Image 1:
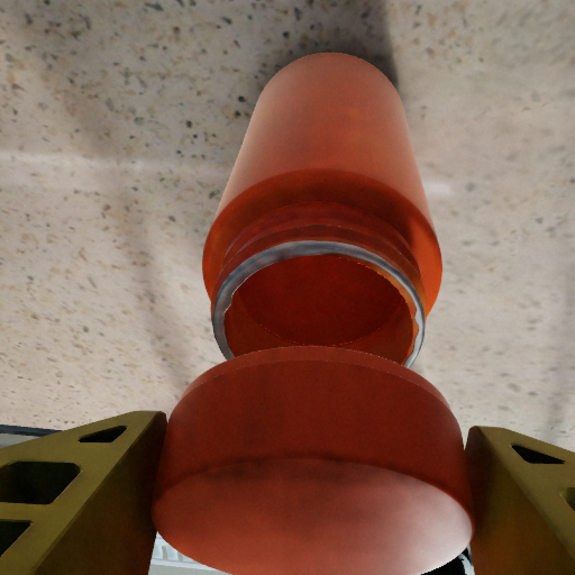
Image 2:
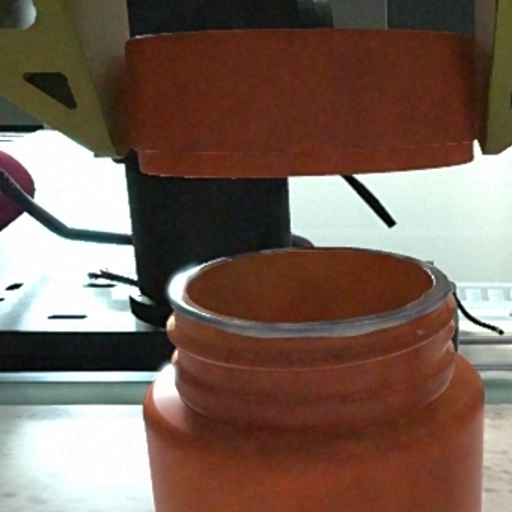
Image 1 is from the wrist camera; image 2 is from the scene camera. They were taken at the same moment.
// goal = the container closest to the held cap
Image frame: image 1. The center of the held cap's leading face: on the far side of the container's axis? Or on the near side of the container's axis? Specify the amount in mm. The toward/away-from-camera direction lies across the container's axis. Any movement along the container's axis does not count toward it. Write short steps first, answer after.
Image 1: leading end at [312, 432], container at [317, 334]
Image 2: leading end at [311, 164], container at [312, 281]
Let g be the gap along the axis, d the offset away from image 1's camera, and s the offset to the right in image 1
s ≈ 0.2 mm
In image 1 it looks 17.9 mm out along the axis: 0.67 g + 0.74 d = 17.9
In image 2 it looks 17.8 mm out along the axis: 0.96 g + 0.29 d + 0.03 s = 17.8
Solving: g = 15.5 mm, d = 10.2 mm
Final answer: 10.2 mm to the far side
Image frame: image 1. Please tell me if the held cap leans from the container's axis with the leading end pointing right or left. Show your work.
Leading end at [312, 432]
10 mm back along its center line: [311, 485]
If it were straight, that would be at [309, 482]
The difference has a component of 1.7 px right
At about 5.98 px/mm, that's 1.7 / 5.98 = 0.3 mm
Its tail end leans asin(0.3 / 10) = 2° that way, so its leading end points left
Final answer: Left
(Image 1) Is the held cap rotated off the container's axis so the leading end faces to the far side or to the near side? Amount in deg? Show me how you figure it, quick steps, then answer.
If it were straight, the held cap would be seen about 53° from end-on
It's seen about 59° from end-on
Its tail end leans 59 - 53 = 6° to the far side, so its leading end points to the near side
Final answer: 6° to the near side
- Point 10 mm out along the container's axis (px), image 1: [315, 372]
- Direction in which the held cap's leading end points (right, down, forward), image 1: [0.05, -0.70, 0.71]
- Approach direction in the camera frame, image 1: [0.08, -0.61, 0.79]
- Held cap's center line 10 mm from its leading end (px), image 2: [307, 96]
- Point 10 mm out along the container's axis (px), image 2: [309, 215]
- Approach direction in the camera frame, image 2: [-0.02, 0.93, 0.37]
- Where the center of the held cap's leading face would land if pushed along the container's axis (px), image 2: [316, 262]
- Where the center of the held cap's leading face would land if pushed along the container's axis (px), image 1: [315, 370]
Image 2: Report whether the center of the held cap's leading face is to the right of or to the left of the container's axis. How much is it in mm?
0.7 mm right
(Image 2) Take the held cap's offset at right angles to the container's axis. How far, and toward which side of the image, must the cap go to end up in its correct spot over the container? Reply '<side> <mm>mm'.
left 0.7mm
